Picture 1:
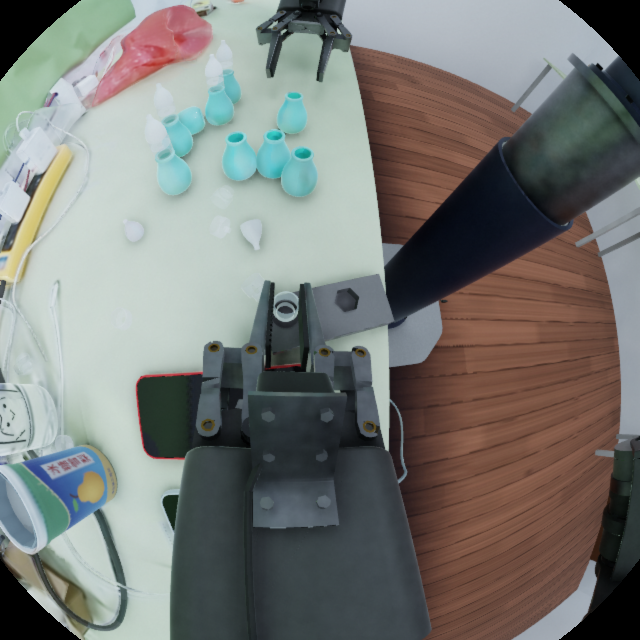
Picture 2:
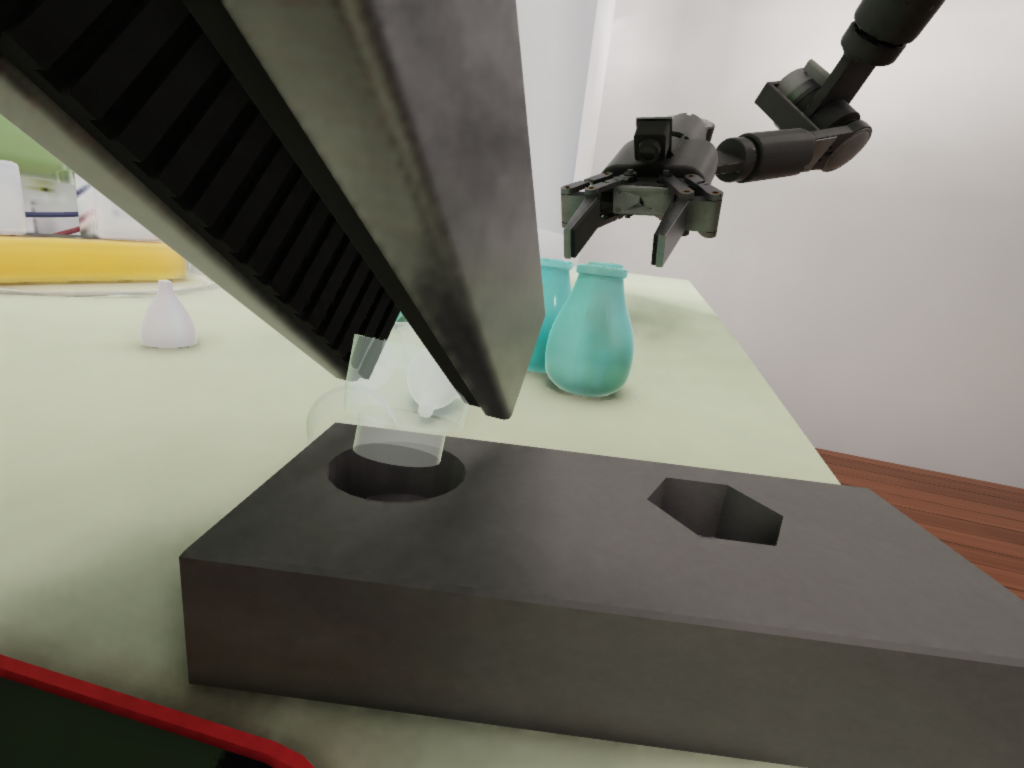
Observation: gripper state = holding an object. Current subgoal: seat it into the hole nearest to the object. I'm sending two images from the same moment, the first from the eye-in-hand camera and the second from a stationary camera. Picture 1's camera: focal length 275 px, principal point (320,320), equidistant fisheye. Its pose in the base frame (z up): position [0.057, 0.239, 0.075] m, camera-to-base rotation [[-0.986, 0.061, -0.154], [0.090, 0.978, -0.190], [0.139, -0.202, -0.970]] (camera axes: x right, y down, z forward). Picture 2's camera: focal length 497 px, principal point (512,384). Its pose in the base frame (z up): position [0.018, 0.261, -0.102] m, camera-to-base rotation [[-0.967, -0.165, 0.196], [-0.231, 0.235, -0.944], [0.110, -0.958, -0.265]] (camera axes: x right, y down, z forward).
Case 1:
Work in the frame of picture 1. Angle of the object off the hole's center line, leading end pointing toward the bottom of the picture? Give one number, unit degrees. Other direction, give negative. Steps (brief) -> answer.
Leading end at (285,313)
10 mm back along its center line: (285,308)
If it were straight, that would be at (285,310)
The difference has a component of 3.0 px toward the top of the picture
At about 1.29 px/mm, that's 3.0 / 1.29 = 2.3 mm
Its upper end leans asin(2.3 / 10) = 13° that way, so its leading end points toward the bottom of the picture
So: 13
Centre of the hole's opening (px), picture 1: (285,314)
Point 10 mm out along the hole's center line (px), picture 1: (285,311)
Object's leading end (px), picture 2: (397,454)
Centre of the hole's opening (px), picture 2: (398,468)
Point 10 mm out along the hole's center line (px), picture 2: (401,411)
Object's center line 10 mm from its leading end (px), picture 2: (408,394)
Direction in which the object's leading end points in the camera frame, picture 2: [-0.20, 0.98, 0.05]
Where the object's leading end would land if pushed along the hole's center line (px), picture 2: (396,468)
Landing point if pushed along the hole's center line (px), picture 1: (285,314)
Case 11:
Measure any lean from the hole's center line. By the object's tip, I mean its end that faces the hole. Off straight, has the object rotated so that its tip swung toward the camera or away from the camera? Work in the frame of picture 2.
Toward the camera
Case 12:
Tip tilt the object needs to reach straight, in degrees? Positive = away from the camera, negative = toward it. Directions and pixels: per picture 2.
+11°
